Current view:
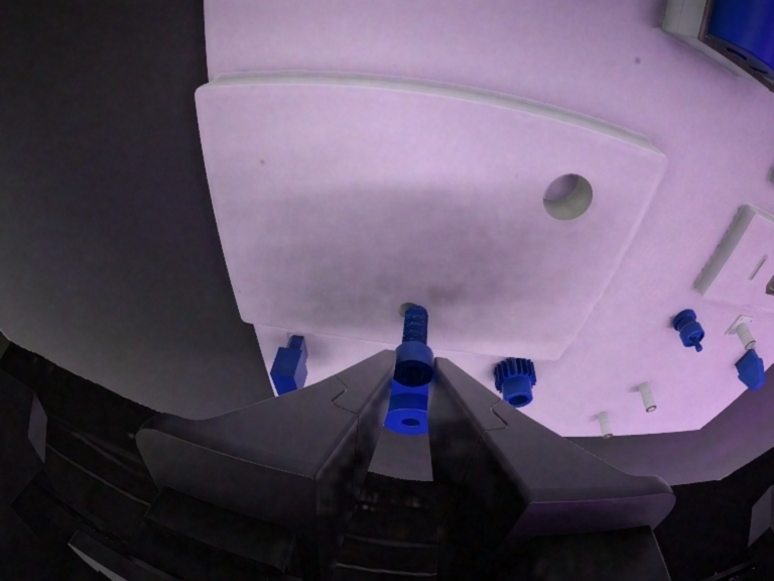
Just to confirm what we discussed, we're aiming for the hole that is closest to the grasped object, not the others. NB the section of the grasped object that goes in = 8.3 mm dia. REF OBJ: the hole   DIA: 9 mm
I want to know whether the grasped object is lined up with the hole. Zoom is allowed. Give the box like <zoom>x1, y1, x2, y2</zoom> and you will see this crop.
<zoom>340, 250, 510, 420</zoom>
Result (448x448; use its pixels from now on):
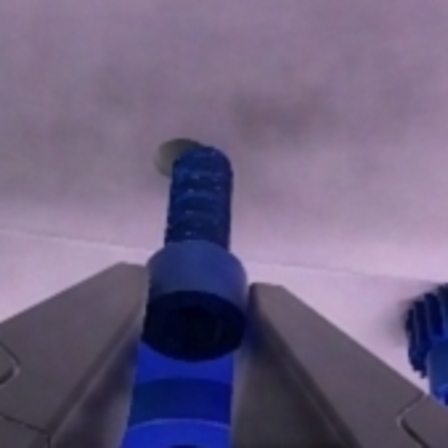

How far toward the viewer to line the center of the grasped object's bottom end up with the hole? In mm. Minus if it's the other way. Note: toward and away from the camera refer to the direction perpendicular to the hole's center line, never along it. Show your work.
Leading end at [202, 169], hole at [183, 161]
Gap along the axis ≈ 9.5 mm
Pushed straight in, it lands at [205, 120]
Its miss has a component of 41.8 px toward the viewer
Scale that way ≈ 4.83 px/mm
Offset = 41.8 / 4.83 = 8.7 mm
Answer: -8.7

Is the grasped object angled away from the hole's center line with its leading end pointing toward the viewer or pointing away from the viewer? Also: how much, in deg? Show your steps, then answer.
If it were straight, the grasped object would be seen about 47° from end-on
It's seen about 39° from end-on
Its back end leans 47 - 39 = 8° toward the viewer, so its leading end points away from the viewer
Answer: Away, 8°
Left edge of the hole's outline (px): [153, 159]
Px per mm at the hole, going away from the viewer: 4.6
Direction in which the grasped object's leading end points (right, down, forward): [0.09, -0.58, 0.81]
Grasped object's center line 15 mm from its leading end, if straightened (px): [197, 256]
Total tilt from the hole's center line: 7°
